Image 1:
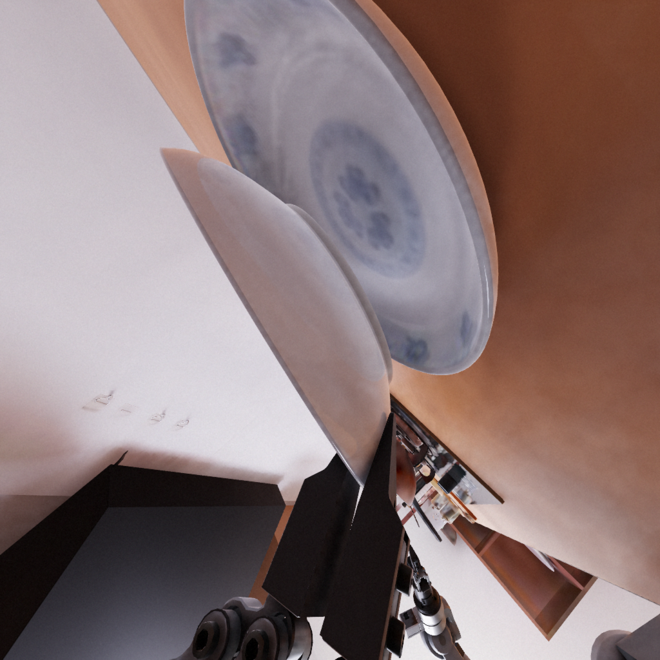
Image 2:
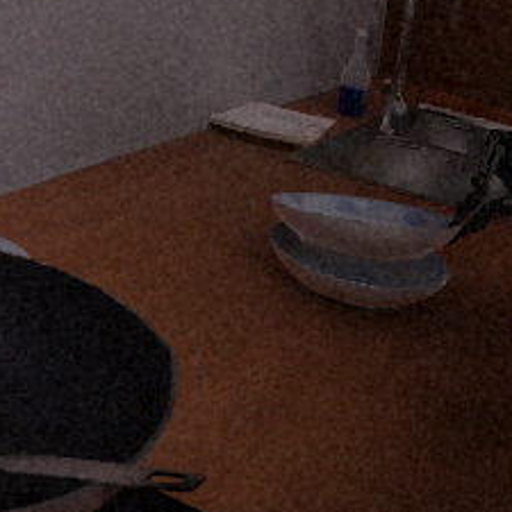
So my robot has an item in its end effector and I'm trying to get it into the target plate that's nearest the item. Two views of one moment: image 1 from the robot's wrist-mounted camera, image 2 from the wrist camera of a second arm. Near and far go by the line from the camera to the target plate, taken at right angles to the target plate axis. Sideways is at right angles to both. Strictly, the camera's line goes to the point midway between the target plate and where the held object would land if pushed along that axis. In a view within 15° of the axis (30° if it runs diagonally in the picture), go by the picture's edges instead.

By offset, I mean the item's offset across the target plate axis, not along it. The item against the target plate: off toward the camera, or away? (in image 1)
away
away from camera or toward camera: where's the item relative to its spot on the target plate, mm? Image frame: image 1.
away from camera, 14.3 mm
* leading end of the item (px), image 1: [331, 303]
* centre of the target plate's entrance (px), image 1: [321, 248]
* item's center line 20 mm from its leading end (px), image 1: [306, 317]
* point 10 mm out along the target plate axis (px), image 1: [308, 258]
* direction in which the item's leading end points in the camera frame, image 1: [0.85, -0.51, 0.16]
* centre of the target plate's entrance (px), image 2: [360, 250]
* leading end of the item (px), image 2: [361, 248]
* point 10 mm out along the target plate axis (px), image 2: [362, 241]
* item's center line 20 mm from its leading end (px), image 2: [363, 229]
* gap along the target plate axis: 12.9 mm
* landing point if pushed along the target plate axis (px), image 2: [358, 260]
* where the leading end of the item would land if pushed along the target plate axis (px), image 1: [345, 291]
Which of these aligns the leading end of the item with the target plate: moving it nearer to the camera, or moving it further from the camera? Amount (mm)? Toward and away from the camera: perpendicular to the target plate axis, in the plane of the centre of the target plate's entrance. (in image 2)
33.6 mm further
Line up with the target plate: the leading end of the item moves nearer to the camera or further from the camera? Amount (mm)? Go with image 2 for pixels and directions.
33.6 mm further
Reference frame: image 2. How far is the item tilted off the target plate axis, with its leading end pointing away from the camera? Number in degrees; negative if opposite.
-9
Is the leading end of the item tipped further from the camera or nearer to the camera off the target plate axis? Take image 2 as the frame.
nearer
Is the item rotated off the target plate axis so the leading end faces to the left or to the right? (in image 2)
right
